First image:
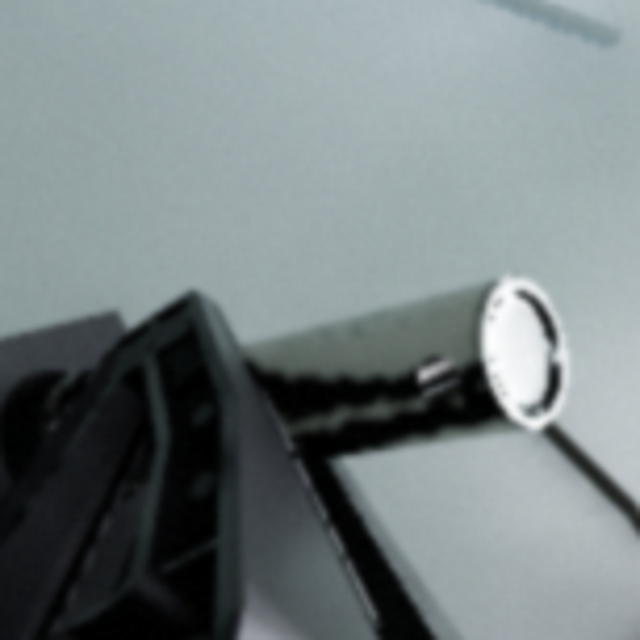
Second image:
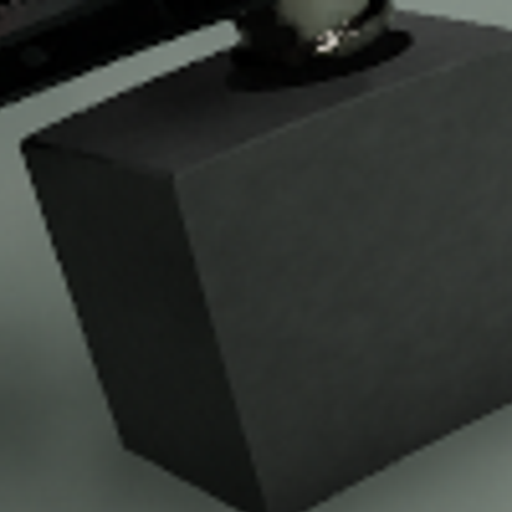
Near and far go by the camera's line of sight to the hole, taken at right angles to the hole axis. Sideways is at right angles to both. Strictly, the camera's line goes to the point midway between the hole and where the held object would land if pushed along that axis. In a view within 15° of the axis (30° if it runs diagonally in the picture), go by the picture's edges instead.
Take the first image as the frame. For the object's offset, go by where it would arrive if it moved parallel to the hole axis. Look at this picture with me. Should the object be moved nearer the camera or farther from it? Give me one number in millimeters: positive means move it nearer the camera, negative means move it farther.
+1.9 mm
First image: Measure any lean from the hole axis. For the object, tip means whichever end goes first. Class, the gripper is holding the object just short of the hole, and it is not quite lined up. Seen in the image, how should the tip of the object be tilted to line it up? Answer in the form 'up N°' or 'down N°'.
down 12°
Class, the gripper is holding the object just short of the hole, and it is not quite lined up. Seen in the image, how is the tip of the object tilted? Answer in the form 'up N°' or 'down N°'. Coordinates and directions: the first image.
up 12°
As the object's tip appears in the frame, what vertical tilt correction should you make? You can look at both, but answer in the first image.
Tip tilted down
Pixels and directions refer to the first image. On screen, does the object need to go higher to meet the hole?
Yes
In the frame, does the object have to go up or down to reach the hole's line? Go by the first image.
It has to go up in the frame.
